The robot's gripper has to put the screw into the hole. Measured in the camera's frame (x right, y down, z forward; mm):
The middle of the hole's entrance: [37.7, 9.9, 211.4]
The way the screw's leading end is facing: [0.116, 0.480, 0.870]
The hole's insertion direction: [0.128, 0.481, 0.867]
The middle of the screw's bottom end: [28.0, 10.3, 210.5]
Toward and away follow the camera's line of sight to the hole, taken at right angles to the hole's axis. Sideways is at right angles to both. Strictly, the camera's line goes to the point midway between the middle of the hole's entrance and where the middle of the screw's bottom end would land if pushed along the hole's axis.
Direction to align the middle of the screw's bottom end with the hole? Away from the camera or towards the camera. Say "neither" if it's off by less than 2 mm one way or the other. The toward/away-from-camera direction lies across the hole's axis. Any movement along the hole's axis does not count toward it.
neither
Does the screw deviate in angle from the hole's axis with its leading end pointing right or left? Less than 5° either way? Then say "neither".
neither
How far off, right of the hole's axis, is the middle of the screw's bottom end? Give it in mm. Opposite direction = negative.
-9.4
